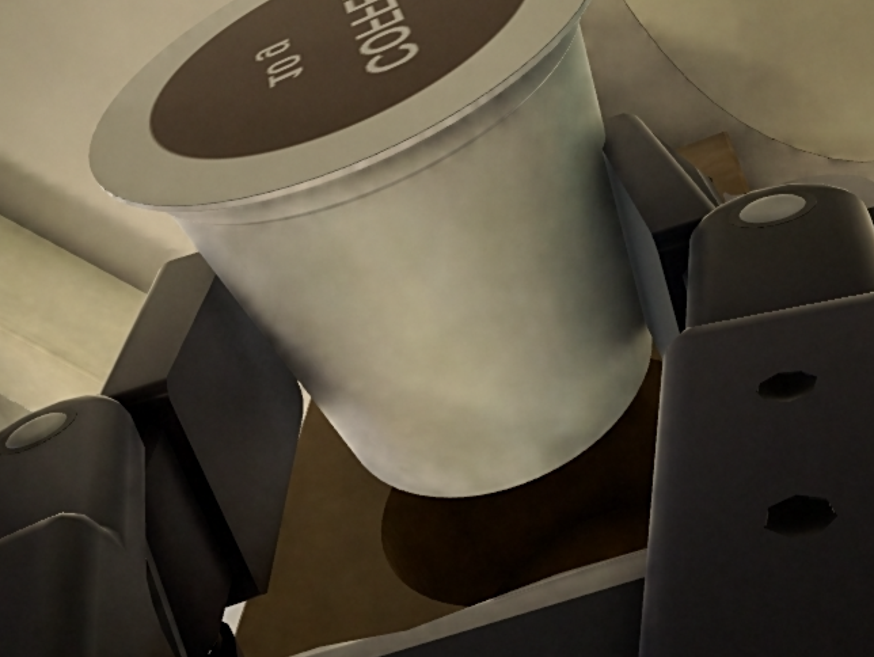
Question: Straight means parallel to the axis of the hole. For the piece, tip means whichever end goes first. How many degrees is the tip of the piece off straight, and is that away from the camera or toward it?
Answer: 9°, away from the camera
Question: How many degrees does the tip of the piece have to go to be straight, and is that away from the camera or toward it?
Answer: 9°, toward the camera
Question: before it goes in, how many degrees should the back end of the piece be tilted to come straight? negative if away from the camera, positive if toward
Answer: -9°
